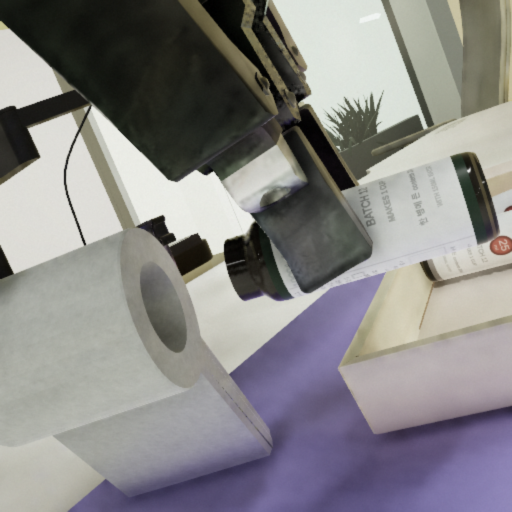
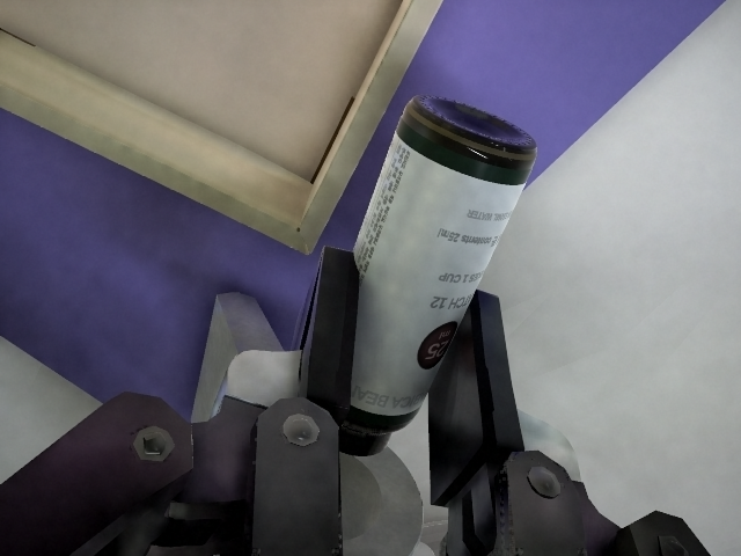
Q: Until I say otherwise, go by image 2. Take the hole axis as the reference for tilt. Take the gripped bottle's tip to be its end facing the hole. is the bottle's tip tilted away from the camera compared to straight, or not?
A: no
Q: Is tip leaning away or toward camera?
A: toward
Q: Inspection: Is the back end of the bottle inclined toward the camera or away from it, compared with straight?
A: The back end is inclined 3° away from the camera.
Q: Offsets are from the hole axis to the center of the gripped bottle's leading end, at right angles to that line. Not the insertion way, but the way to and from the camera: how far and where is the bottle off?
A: 2.6 mm too close to the camera
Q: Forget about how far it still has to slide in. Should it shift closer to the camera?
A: No
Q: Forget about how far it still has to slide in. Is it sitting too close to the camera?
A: Yes
